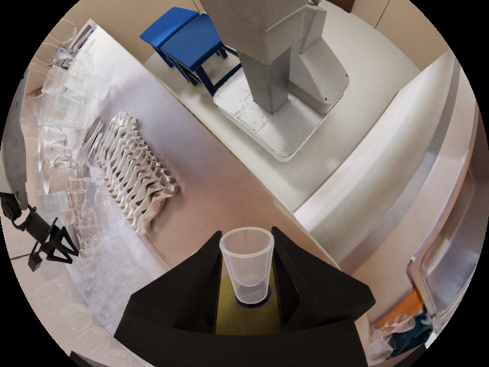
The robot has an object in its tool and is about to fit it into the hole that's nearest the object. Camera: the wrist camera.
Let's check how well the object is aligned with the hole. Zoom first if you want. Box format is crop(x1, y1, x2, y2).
crop(210, 210, 340, 340)
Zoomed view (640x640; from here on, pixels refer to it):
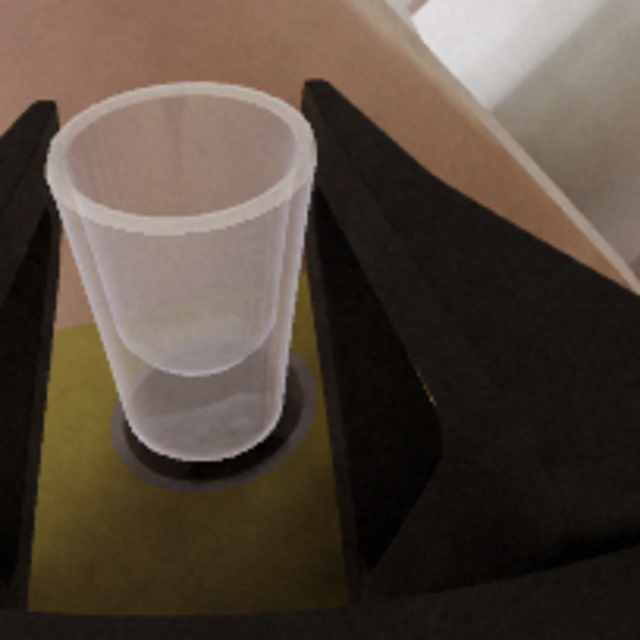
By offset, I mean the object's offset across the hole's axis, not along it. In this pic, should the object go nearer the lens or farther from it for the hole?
Farther
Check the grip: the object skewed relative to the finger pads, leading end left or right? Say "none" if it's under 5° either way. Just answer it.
none
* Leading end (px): (204, 405)
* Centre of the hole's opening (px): (212, 408)
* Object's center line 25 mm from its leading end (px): (193, 294)
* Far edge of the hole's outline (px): (186, 351)
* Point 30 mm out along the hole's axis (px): (160, 287)
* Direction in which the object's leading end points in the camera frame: [0.08, 0.97, 0.23]
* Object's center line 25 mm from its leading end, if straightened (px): (159, 301)
